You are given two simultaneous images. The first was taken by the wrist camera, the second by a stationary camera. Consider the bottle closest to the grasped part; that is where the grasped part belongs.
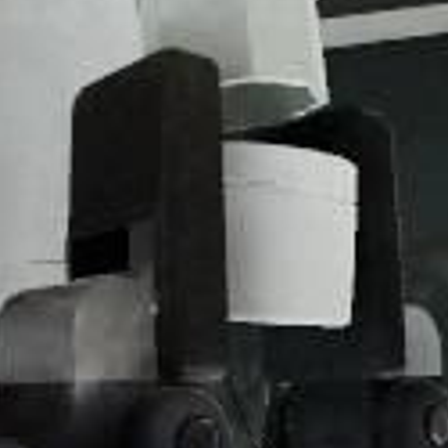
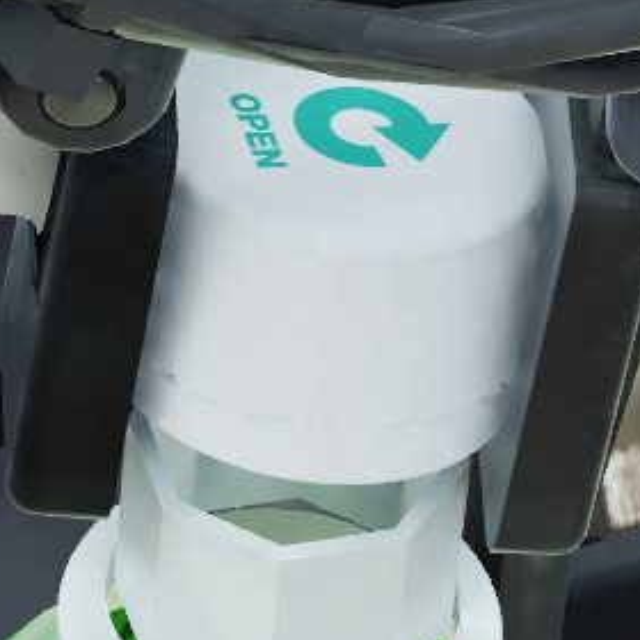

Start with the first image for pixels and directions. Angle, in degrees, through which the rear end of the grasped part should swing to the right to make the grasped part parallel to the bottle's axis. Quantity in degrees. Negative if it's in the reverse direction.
8
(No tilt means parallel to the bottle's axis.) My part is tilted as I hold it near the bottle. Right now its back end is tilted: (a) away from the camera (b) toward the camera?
a
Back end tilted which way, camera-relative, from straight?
Away from the camera.
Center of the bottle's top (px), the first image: (239, 107)
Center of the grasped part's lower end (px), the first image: (243, 162)
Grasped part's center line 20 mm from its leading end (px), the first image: (235, 315)
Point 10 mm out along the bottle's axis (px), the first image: (246, 180)
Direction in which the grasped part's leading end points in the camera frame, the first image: [0.06, -0.97, 0.25]
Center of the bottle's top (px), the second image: (299, 439)
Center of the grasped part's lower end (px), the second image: (307, 362)
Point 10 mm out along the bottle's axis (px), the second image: (309, 338)
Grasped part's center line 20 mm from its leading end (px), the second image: (346, 132)
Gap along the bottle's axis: 7.5 mm
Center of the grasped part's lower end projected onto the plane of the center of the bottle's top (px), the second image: (300, 437)
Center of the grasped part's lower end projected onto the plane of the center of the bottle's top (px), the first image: (238, 107)
